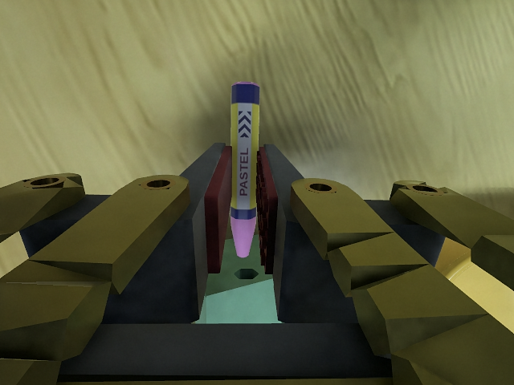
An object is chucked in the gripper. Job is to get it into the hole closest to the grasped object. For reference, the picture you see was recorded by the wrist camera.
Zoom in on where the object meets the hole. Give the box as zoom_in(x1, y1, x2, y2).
zoom_in(150, 140, 330, 320)
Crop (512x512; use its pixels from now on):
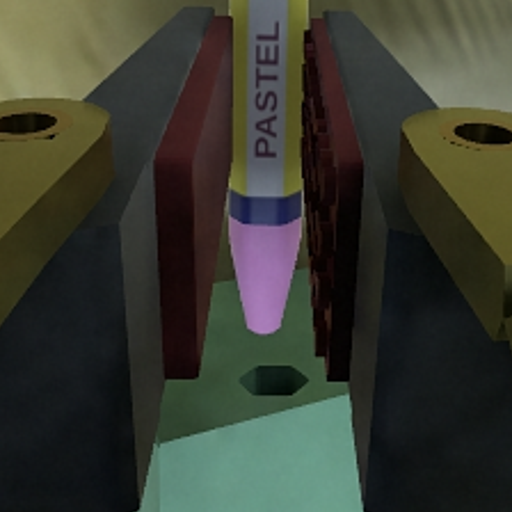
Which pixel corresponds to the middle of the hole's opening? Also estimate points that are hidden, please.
x=273, y=380
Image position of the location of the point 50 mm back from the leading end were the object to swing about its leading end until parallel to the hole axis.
x=264, y=18
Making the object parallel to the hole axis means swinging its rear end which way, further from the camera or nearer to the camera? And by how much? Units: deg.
further, 3°
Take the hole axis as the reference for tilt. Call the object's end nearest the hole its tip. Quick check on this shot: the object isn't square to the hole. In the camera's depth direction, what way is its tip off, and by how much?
Away from the camera, 3°
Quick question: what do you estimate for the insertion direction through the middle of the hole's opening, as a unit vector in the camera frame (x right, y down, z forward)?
[-0.01, 0.99, 0.16]
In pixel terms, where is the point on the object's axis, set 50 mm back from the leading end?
x=268, y=18
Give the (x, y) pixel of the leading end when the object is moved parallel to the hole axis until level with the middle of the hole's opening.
x=263, y=400
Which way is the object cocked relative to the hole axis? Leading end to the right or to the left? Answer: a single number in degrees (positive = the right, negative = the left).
-1
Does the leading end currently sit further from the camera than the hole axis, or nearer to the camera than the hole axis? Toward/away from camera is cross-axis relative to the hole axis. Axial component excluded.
nearer
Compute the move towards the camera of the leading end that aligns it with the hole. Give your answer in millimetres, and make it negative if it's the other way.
-7
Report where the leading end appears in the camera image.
x=263, y=329
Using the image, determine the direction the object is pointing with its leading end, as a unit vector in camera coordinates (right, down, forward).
[-0.03, 0.98, 0.21]
